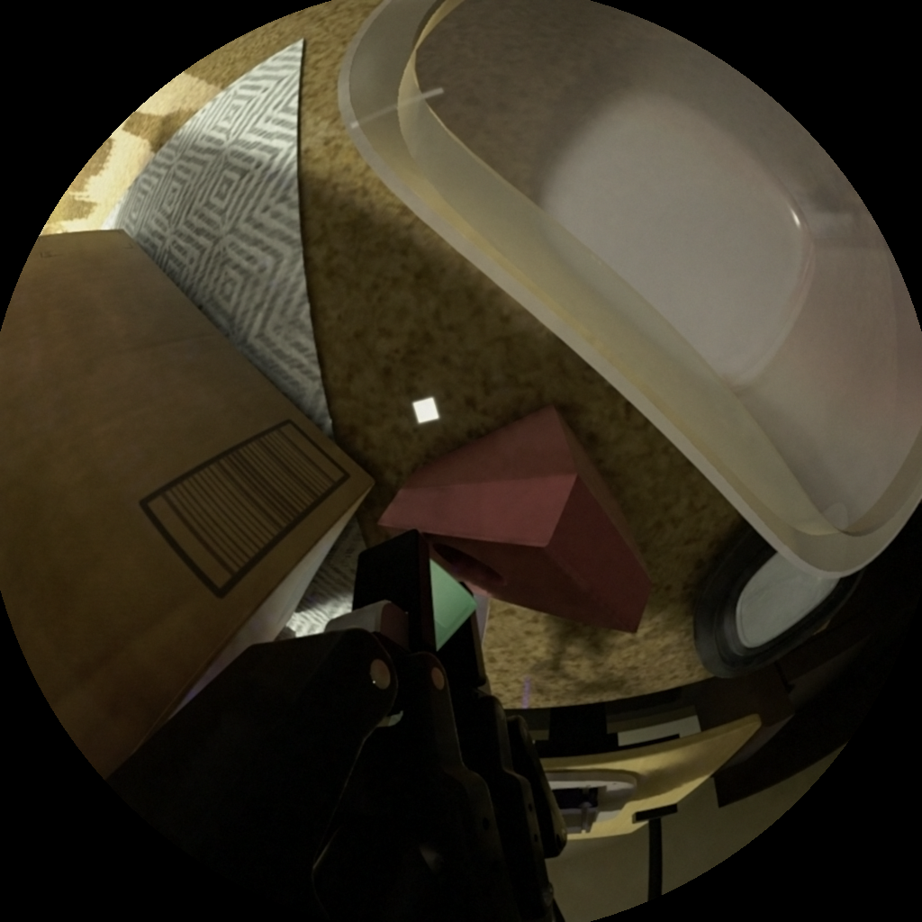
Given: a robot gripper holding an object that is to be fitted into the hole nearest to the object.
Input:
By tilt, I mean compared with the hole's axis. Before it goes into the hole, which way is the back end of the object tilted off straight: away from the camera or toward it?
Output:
The back end is tilted 2° away from the camera.
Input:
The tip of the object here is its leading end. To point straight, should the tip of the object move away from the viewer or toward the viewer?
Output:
away
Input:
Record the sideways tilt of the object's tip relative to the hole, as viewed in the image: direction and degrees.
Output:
Right, 12°
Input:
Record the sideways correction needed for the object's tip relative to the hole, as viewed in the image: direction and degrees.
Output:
Left, 12°
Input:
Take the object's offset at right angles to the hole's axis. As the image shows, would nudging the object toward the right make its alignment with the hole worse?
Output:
No
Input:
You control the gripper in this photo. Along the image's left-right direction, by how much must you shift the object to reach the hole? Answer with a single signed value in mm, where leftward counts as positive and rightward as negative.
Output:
-3.3 mm
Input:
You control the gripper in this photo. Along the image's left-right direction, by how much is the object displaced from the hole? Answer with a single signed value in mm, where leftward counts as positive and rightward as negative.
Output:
+3.3 mm
